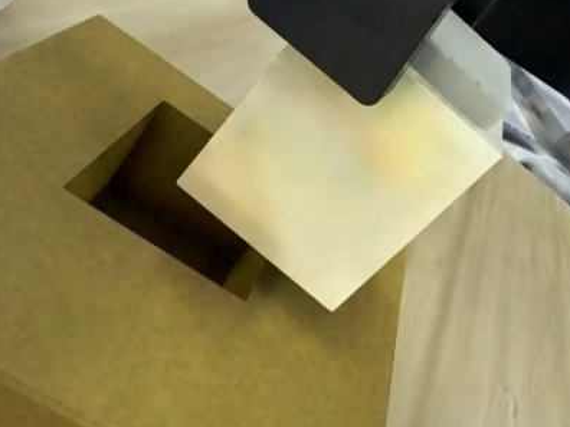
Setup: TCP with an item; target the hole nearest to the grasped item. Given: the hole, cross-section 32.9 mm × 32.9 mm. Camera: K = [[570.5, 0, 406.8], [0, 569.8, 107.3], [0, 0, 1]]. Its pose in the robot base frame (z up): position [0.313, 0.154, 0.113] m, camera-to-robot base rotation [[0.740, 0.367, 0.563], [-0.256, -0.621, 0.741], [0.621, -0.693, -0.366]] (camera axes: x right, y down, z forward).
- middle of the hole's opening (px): [200, 189]
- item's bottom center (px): [290, 201]
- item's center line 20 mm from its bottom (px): [358, 128]
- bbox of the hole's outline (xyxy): [61, 99, 297, 302]
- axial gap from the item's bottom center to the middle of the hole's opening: 8.8 mm
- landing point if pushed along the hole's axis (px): [264, 230]
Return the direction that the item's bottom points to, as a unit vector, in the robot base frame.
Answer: [-0.04, 0.00, -1.00]
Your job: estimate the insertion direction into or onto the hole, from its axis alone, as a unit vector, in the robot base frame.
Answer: [0.00, 0.00, -1.00]
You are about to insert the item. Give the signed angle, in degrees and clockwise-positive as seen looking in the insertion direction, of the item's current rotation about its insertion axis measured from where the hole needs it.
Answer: +7.2°
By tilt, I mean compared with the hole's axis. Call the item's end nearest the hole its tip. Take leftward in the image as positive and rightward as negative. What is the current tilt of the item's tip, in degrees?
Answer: 2.0°
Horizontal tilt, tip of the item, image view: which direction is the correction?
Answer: Right
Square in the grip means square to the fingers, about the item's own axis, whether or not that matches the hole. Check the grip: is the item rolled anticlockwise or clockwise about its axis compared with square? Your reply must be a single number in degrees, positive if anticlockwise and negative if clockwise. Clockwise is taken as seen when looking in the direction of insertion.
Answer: 8.2
